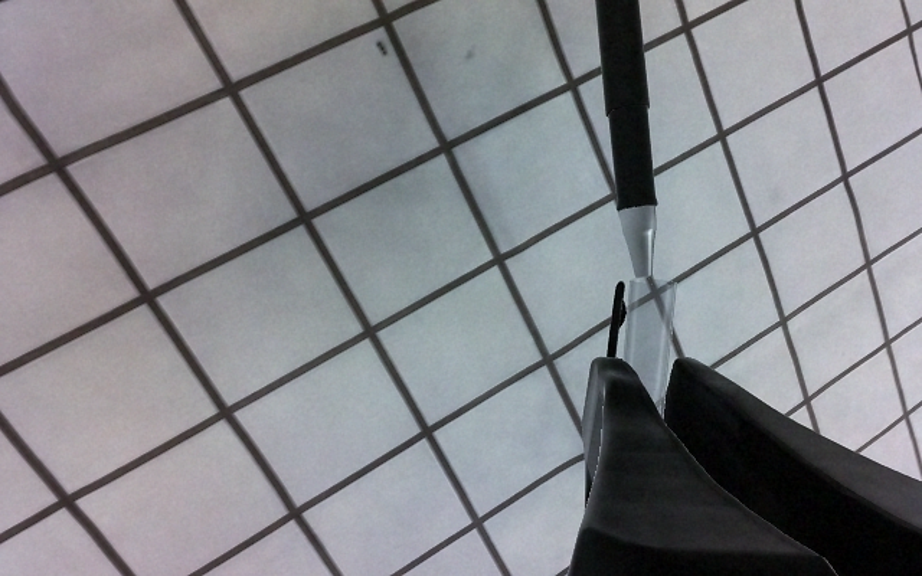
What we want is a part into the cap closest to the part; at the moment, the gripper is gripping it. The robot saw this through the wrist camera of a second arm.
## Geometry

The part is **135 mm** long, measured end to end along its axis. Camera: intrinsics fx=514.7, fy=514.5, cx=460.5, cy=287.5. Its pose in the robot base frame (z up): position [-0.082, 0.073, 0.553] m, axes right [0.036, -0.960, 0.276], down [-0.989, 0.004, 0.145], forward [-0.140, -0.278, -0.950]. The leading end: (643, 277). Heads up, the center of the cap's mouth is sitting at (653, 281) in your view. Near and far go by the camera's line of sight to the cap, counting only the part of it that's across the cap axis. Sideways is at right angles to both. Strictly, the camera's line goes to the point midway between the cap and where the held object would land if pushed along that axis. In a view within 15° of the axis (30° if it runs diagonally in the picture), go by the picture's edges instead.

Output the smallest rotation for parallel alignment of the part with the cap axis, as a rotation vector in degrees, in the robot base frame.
[0, -10, -5]

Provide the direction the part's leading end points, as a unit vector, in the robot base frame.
[-0.98, -0.09, 0.17]

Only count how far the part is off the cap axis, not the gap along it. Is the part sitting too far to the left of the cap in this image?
Yes

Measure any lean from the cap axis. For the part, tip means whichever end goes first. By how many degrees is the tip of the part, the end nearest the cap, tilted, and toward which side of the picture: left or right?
10.3° to the right

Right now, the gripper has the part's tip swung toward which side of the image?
Right

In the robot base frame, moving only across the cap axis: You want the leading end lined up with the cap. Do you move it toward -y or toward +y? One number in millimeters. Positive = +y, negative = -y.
-1.1

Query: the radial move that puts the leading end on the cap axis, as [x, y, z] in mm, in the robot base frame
[0.0, -1.1, 1.8]

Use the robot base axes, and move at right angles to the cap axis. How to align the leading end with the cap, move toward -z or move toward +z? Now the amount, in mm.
+z, 1.8 mm

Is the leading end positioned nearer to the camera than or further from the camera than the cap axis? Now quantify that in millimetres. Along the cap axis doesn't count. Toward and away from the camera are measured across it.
Unclear from this view: probably between 7.0 mm nearer and 6.0 mm further. I'd look again from closer, or from another side.

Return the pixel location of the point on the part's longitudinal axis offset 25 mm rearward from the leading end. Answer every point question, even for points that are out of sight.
(632, 164)

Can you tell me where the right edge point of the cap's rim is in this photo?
(675, 283)

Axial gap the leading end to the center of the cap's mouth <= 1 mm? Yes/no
yes

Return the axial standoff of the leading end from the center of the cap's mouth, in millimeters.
0.6 mm

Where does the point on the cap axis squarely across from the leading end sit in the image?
(653, 278)

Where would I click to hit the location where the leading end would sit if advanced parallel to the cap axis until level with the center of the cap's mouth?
(643, 280)

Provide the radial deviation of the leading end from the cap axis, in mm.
2.1 mm
